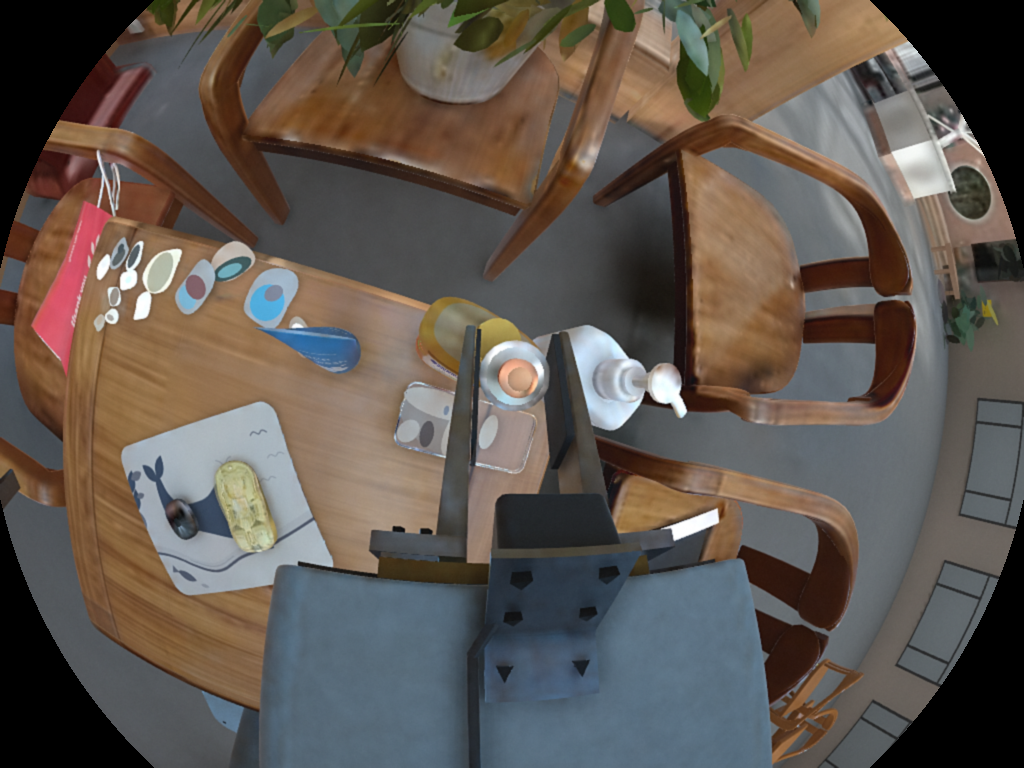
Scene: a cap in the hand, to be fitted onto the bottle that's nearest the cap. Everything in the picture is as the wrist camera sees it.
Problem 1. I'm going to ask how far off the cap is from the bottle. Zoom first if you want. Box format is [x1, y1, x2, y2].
[420, 260, 620, 460]
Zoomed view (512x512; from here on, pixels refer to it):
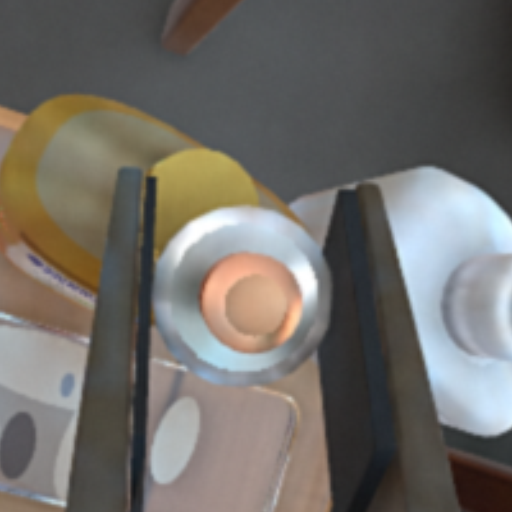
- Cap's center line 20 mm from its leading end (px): (245, 298)

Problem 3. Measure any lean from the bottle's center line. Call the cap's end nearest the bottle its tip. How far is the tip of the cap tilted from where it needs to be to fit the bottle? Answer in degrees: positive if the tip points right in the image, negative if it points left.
+11°

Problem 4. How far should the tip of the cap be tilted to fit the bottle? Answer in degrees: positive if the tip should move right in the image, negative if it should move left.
-11°
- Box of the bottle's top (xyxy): [140, 148, 259, 270]
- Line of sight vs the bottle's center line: 15°
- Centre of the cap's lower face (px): (234, 291)
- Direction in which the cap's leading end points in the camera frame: [-0.09, -0.09, 0.99]
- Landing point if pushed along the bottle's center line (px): (213, 289)
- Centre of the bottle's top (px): (200, 209)
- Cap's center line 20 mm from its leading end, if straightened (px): (268, 293)
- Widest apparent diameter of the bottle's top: 122 px
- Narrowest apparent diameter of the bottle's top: 117 px
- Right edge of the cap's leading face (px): (316, 291)

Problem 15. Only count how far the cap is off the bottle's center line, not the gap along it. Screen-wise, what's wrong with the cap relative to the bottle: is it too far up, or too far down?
It's too far down on the screen.

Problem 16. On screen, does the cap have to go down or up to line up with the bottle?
Up

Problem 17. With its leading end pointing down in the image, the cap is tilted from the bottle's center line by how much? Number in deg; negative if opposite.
-2

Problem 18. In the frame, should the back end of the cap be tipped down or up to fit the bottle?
up
